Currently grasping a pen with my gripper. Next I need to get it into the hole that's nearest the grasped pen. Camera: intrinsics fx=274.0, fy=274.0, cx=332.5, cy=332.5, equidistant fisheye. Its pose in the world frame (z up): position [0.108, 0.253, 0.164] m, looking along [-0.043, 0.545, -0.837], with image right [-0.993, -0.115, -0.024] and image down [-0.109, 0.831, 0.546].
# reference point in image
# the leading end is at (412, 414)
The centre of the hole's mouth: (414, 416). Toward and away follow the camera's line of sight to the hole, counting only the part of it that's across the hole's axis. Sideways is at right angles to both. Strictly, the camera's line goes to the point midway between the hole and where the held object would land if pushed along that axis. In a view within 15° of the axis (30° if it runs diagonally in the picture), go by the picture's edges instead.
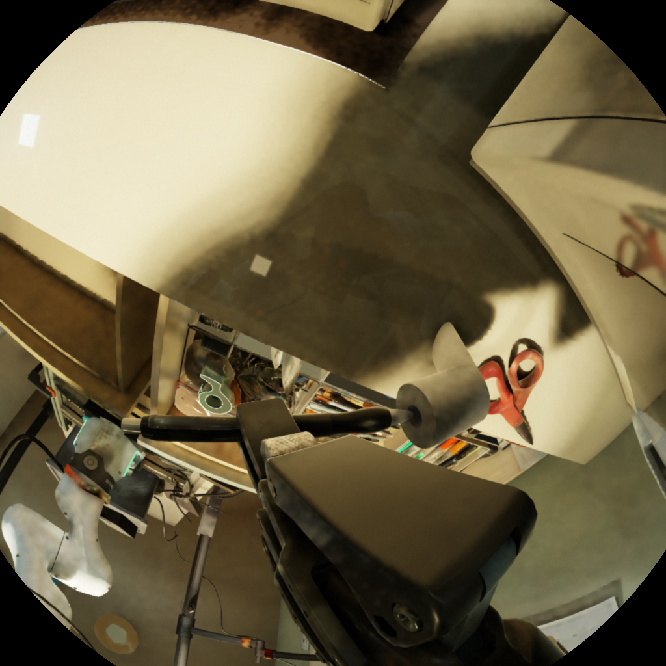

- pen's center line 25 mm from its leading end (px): (371, 419)
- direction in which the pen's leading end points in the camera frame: [0.94, 0.02, 0.33]
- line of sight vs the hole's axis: 60°

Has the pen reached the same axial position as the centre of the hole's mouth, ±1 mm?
yes
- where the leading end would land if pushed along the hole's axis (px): (413, 414)
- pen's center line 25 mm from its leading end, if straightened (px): (371, 428)

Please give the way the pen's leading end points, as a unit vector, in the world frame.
[-0.95, 0.09, -0.29]

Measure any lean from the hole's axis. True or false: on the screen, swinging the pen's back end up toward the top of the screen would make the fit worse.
True

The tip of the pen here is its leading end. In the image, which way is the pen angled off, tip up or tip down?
Tip down

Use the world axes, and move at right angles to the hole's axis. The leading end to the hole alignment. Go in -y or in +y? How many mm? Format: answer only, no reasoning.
+y, 0.7 mm

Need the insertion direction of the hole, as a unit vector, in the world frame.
[-0.92, -0.08, -0.38]

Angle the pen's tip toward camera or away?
toward

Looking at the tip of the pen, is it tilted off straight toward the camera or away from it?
Away

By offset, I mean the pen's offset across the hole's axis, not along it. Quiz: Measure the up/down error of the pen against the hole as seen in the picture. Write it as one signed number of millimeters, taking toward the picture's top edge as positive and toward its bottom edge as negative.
+1.6 mm

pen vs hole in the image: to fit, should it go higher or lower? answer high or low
low
